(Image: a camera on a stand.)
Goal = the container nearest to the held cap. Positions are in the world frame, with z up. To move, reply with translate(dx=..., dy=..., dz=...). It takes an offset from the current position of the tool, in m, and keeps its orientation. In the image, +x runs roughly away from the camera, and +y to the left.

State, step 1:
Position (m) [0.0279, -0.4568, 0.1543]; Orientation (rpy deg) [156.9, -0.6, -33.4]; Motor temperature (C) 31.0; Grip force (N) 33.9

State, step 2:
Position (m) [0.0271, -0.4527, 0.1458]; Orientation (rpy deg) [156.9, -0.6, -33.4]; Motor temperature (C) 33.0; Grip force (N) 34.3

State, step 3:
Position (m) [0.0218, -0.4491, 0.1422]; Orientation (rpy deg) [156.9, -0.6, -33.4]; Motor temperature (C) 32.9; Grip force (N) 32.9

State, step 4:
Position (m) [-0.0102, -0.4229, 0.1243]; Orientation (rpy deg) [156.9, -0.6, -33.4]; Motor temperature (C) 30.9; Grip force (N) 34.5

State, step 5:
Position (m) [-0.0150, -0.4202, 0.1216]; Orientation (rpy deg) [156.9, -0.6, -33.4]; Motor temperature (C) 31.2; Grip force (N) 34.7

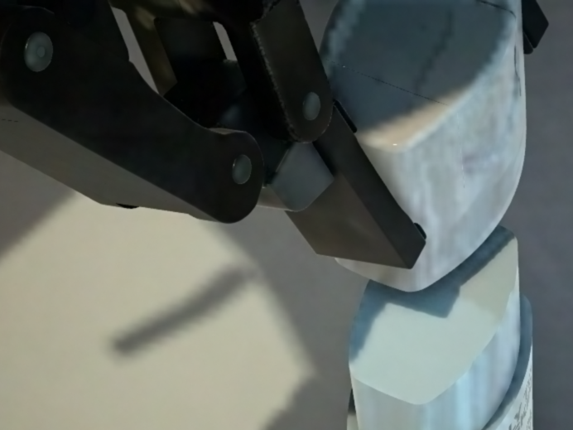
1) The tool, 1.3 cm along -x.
translate(dx=-0.0130, dy=0.0000, dz=0.0000)
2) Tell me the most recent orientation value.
[156.9, -0.6, -33.4]
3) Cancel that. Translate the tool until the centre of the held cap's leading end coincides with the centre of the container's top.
translate(dx=-0.0207, dy=0.0024, dz=-0.0066)
